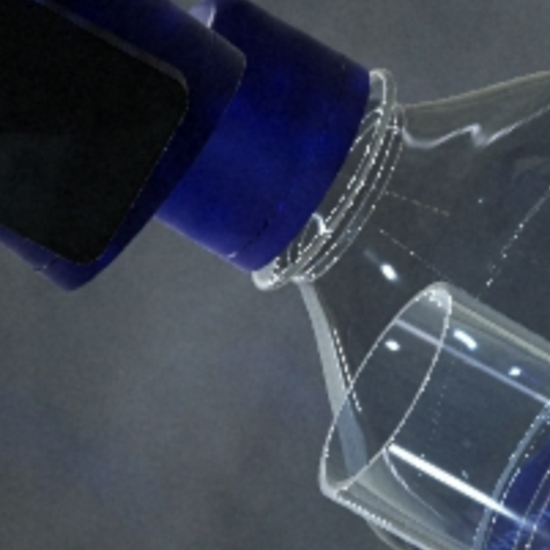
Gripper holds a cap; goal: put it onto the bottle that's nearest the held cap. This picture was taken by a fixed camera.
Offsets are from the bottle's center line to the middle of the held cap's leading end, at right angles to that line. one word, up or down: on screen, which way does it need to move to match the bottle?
down

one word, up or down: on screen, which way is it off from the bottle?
up

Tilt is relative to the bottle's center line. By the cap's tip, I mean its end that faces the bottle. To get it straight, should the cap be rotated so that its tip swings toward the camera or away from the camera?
Away from the camera

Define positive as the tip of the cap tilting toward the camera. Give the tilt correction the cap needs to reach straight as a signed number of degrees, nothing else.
-3

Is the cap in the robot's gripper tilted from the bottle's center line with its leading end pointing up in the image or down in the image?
down

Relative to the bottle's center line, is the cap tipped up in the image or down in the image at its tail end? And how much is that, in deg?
up, 7°

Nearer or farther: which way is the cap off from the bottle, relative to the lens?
Farther

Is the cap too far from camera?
Yes

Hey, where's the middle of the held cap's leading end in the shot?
(154, 173)

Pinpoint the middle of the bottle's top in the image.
(386, 388)

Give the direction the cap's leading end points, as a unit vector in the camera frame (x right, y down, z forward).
[0.77, 0.59, 0.26]

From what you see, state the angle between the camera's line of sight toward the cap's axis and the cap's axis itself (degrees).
80°

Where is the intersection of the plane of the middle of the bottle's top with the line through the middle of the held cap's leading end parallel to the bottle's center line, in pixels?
(403, 315)

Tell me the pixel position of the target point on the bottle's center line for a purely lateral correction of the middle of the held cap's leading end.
(134, 245)
